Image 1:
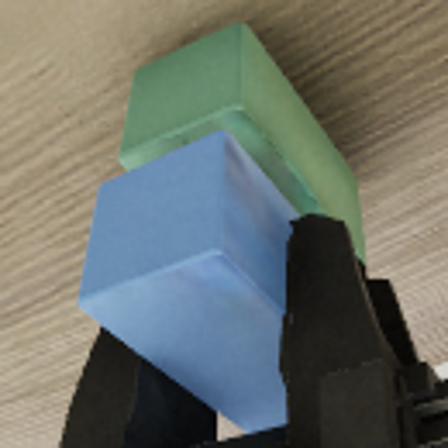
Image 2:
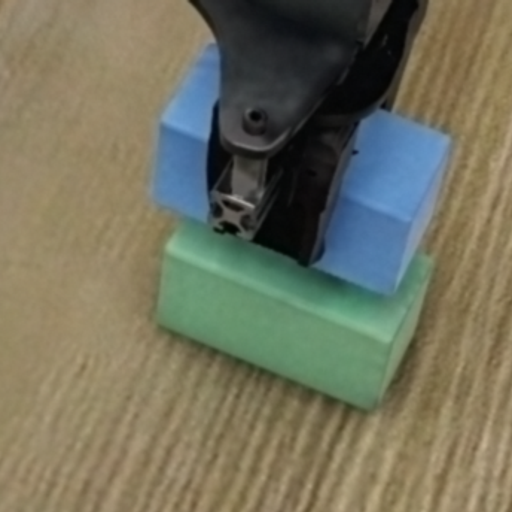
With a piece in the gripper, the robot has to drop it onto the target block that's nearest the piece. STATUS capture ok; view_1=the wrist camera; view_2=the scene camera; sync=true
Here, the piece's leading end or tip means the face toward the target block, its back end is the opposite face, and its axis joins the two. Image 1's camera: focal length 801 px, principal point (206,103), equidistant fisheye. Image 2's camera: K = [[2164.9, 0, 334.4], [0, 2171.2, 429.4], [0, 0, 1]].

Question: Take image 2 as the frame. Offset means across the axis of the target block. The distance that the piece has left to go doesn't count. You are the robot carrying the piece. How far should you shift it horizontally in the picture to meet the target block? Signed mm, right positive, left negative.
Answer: +3.4 mm
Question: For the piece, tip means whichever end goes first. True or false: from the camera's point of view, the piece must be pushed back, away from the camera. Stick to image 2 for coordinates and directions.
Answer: False
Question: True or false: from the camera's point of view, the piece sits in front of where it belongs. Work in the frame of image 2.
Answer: False
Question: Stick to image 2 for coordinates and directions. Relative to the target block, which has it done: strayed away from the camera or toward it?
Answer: away
